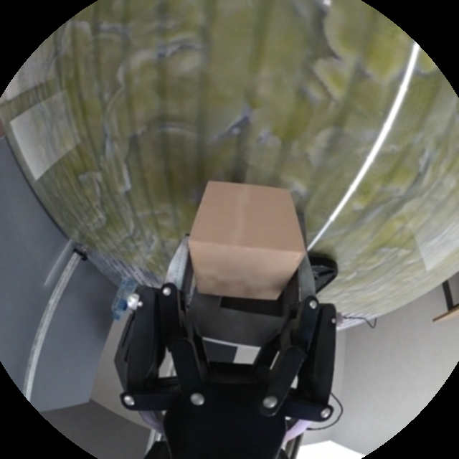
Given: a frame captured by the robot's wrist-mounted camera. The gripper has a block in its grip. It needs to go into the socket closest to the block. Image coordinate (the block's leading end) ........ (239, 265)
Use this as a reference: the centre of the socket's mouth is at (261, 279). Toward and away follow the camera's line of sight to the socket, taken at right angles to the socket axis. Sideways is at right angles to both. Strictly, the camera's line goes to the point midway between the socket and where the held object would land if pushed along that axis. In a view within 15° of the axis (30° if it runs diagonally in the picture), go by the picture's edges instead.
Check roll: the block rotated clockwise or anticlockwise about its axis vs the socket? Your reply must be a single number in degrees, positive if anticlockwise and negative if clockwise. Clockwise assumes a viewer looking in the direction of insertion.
6

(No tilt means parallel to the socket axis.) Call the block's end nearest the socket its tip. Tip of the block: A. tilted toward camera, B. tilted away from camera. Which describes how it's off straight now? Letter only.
A

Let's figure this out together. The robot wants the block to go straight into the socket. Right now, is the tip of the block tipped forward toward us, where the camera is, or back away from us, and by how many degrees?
Forward toward us, 6 degrees.

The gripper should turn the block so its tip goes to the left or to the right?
So the tip goes to the left.

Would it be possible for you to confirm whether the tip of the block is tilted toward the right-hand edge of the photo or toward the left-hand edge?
It is tilted toward the right-hand edge.

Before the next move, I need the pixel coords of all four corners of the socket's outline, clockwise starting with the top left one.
(232, 243), (295, 255), (294, 318), (217, 306)

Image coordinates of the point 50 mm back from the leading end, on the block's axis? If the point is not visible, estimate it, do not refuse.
(247, 222)

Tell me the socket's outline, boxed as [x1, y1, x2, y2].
[217, 243, 295, 318]

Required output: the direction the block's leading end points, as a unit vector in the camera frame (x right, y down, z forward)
[-0.06, 0.70, 0.71]

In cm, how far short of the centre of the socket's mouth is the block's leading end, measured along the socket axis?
0.4 cm

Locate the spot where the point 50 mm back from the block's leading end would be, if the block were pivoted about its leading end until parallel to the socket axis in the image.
(247, 228)

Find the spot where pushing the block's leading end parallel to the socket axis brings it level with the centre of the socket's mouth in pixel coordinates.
(239, 267)
